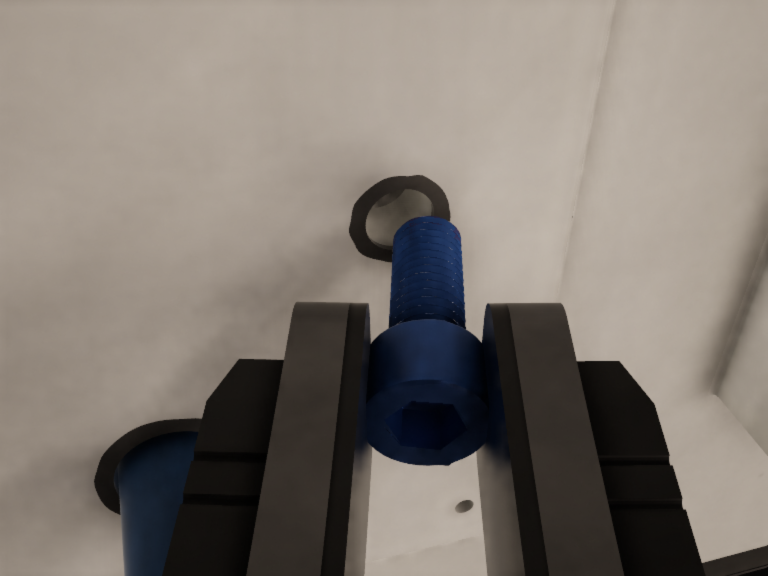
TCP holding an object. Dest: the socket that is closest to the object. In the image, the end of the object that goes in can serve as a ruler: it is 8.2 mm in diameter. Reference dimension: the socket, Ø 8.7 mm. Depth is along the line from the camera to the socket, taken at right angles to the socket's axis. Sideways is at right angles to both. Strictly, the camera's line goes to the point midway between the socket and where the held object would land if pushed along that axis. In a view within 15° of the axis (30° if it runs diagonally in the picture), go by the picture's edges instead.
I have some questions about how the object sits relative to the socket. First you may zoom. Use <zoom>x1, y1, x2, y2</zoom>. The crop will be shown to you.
<zoom>310, 110, 680, 480</zoom>
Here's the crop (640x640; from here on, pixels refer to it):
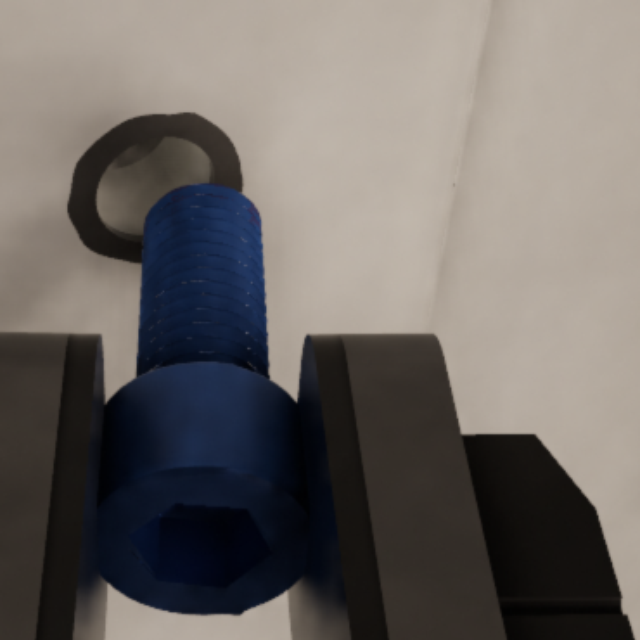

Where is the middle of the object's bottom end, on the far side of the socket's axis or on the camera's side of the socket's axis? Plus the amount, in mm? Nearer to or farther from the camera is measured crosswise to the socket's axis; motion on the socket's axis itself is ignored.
far side, 1.3 mm

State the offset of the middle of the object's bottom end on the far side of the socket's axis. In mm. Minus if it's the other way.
1.3

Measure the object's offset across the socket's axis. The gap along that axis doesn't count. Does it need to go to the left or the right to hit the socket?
left

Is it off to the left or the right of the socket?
right

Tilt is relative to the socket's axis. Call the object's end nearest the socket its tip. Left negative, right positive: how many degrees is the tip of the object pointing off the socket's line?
18°

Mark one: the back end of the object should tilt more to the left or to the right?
right

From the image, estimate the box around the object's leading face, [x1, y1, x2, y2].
[143, 178, 261, 271]

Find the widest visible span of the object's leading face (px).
118 px

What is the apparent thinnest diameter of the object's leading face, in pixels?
93 px

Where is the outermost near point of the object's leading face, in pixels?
[179, 181]

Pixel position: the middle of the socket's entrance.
[155, 190]

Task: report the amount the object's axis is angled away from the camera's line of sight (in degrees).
38°

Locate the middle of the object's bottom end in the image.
[202, 226]
